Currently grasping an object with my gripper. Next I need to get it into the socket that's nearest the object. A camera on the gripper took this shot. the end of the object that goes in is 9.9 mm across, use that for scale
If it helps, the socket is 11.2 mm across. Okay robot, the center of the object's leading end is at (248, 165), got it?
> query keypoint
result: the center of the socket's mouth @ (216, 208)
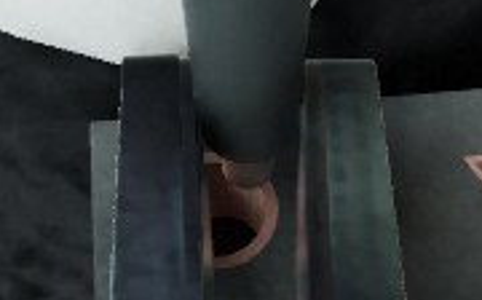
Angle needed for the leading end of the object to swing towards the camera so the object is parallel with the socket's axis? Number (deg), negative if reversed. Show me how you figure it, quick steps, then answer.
If it were straight, the object would be seen about 20° from end-on
It's seen about 21° from end-on
Its tail end leans 21 - 20 = 1° away from the camera, so its leading end points towards the camera
Answer: -1
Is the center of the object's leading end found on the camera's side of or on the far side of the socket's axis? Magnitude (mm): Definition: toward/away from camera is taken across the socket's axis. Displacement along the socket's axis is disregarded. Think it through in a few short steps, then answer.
Leading end at (248, 165), socket at (216, 208)
Gap along the axis ≈ 0.6 mm
Pushed straight in, it lands at (248, 166)
Its miss has a component of 39.3 px away from the camera
Scale that way ≈ 8.27 px/mm
Offset = 39.3 / 8.27 = 4.8 mm
Answer: 4.8 mm to the far side
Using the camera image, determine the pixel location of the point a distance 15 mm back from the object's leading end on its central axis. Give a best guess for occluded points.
(247, 109)
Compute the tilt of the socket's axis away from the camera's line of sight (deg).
18
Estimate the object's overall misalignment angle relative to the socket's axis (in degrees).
1
